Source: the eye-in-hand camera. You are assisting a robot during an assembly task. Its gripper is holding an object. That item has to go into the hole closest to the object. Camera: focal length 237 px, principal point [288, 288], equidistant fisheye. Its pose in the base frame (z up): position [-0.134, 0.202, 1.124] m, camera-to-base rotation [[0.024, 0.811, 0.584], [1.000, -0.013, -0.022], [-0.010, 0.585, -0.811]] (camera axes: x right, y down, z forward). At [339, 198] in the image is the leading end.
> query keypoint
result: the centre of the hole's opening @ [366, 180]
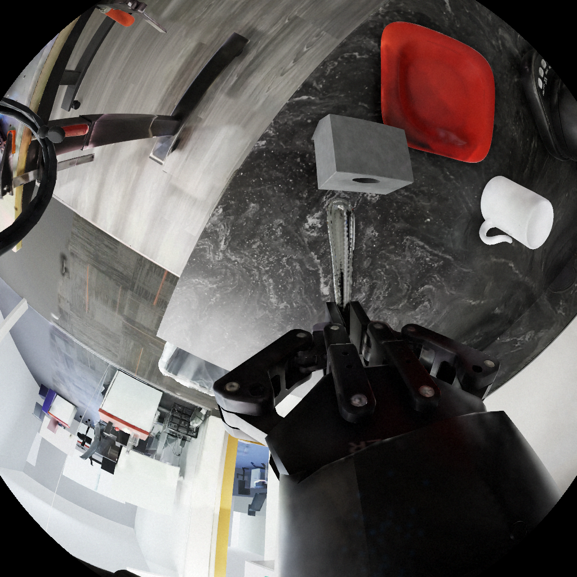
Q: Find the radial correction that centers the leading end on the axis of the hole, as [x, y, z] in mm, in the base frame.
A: [-2.1, 21.9, 2.3]
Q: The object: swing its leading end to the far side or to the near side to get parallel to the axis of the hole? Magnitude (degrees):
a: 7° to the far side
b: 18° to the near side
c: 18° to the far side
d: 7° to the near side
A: d
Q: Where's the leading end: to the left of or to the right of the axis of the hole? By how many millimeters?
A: left, 21.9 mm
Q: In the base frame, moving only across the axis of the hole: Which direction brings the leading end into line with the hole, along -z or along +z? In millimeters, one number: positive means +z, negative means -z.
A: 2.3
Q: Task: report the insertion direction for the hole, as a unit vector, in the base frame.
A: [-0.87, -0.03, -0.49]
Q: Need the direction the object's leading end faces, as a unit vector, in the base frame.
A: [-0.81, 0.00, -0.59]
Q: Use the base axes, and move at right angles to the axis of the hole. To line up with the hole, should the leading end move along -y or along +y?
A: +y
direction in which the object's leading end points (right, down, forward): [-0.01, -1.00, 0.01]
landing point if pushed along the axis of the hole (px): [337, 181]
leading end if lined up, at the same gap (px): [368, 198]
